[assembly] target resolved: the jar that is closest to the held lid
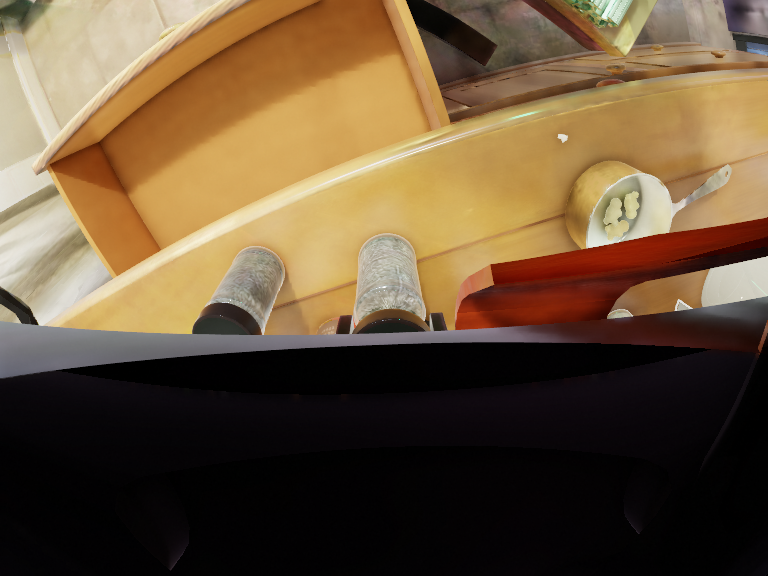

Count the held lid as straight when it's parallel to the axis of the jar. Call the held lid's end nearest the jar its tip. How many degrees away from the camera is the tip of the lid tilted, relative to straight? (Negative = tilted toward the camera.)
14°
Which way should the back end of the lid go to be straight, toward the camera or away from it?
Away from the camera, by 14°.
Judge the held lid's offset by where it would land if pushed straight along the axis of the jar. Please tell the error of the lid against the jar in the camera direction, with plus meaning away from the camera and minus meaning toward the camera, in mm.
-4.7 mm
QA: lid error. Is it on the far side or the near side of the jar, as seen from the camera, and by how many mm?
Near side, 4.7 mm
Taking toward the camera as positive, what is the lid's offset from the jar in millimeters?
4.7 mm
